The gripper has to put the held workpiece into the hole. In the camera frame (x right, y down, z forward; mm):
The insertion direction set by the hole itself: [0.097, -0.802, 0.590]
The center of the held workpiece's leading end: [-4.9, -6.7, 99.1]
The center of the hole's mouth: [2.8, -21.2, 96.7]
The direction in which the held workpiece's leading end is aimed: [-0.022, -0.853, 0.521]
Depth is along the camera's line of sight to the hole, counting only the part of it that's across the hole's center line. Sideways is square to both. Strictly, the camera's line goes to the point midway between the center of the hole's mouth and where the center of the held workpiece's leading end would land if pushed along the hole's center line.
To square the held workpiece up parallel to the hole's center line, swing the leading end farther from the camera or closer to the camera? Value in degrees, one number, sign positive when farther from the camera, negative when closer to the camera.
+4

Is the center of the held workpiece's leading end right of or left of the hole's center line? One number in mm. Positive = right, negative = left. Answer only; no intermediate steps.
-5.5

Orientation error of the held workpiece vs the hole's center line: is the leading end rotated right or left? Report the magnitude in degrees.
left, 7°

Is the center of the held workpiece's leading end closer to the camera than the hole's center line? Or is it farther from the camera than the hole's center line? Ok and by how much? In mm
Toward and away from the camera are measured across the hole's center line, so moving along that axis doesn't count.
farther, 11.1 mm
